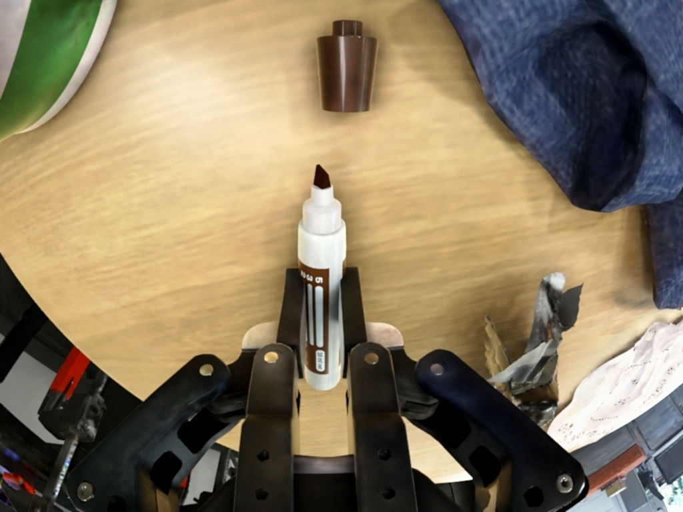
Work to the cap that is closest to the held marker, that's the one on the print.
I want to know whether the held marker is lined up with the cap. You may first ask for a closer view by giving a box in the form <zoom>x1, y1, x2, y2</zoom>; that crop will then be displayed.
<zoom>210, 80, 430, 300</zoom>
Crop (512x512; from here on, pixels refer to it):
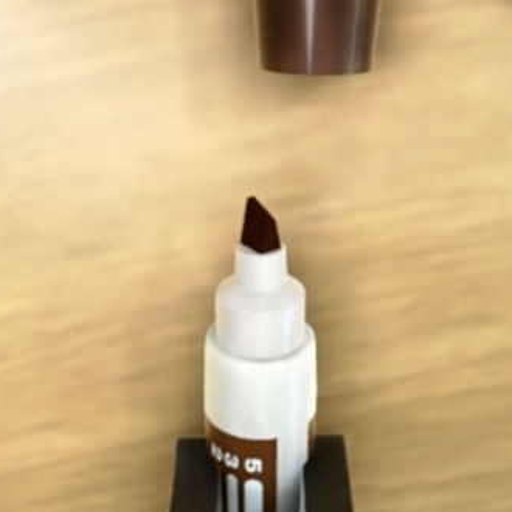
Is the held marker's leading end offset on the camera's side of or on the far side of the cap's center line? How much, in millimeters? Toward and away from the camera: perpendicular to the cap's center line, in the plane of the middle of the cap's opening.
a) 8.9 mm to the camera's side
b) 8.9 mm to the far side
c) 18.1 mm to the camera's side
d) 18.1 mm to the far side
a
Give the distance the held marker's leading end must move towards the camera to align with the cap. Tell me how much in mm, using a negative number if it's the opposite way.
-8.9
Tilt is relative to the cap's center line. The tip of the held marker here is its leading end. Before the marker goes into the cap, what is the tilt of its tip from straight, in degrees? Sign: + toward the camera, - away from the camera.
+5°
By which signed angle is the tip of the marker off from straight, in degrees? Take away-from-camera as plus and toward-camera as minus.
-5°
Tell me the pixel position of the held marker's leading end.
[258, 200]
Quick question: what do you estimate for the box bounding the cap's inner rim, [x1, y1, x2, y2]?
[263, 62, 367, 75]
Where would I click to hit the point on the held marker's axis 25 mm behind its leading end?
[258, 358]
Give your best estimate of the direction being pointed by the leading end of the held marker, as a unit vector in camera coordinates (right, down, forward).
[0.04, -0.80, -0.60]
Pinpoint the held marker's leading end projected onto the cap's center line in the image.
[313, 183]
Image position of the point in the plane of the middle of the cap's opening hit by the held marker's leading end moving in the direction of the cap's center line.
[258, 76]
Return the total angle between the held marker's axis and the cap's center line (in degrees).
5
